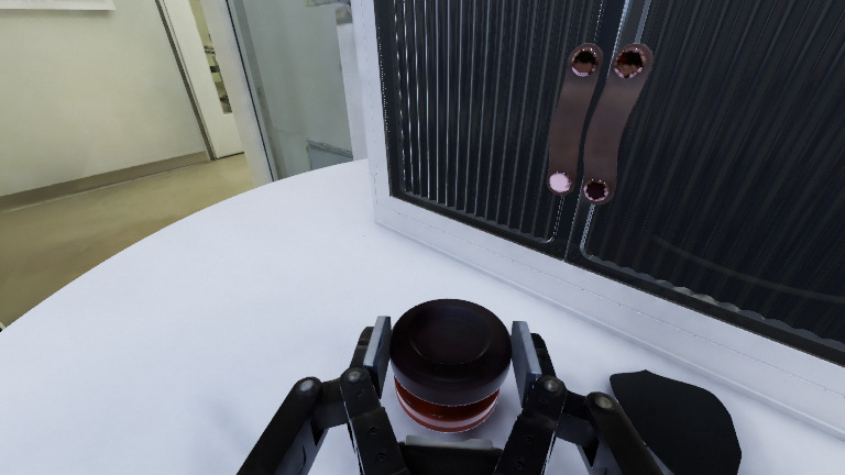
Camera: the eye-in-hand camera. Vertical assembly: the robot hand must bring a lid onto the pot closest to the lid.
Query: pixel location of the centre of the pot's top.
(447, 366)

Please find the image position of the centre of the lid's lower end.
(449, 355)

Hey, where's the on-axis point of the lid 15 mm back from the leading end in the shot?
(449, 334)

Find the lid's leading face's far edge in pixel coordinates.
(450, 316)

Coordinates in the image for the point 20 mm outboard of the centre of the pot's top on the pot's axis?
(447, 344)

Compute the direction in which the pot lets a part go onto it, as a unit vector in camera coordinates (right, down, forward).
[0.02, 0.85, 0.52]

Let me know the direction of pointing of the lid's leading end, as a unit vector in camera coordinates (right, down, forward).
[0.03, 0.89, 0.45]

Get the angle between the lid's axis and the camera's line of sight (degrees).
44 degrees

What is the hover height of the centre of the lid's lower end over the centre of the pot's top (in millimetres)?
18.7 mm

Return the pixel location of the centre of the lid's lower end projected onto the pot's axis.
(447, 345)

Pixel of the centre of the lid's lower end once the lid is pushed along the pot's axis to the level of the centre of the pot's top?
(448, 376)

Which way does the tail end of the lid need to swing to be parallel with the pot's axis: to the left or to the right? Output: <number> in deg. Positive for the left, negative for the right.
-1

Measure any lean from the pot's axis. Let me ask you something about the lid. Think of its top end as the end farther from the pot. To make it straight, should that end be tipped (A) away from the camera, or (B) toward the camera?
B

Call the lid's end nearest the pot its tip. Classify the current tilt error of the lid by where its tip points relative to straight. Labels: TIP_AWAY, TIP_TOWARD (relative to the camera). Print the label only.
TIP_TOWARD

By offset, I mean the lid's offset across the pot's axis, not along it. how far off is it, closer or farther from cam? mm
closer, 6.9 mm

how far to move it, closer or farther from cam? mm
farther, 6.9 mm

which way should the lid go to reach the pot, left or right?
left

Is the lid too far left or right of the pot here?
right
